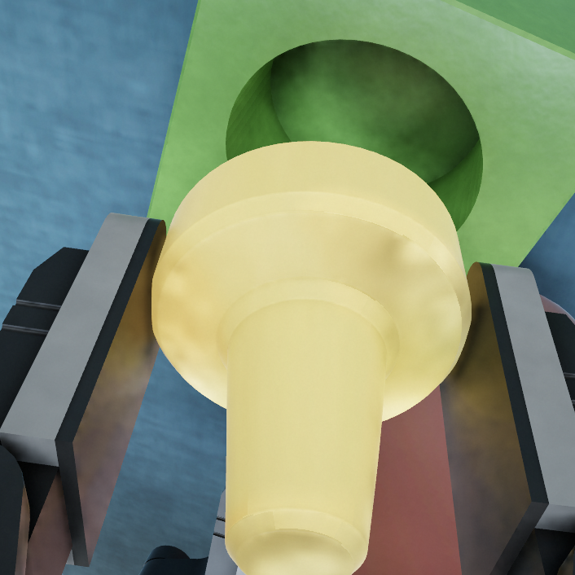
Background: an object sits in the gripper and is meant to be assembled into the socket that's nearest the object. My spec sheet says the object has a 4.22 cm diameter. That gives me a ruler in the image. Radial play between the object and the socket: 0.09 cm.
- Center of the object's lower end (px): (312, 265)
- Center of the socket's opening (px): (349, 166)
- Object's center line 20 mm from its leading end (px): (304, 371)
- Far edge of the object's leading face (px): (276, 359)
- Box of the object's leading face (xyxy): [167, 139, 459, 364]
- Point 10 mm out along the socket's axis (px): (336, 199)
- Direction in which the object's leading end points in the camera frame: [0.07, -0.65, 0.76]
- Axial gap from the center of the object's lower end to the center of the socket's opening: 24.8 mm
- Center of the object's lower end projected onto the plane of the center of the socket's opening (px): (348, 175)
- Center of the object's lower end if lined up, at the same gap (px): (313, 256)

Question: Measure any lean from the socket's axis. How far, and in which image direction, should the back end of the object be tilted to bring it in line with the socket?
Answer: 11° to the left

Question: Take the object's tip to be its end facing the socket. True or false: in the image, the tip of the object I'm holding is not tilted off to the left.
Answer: False

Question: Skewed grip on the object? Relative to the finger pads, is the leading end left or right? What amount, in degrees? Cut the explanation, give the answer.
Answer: 1° left

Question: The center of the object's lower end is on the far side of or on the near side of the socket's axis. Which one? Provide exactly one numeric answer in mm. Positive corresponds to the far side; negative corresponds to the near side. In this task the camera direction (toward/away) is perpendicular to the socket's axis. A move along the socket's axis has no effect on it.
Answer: 1.8

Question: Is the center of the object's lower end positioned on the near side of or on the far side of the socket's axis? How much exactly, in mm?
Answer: 1.8 mm to the far side
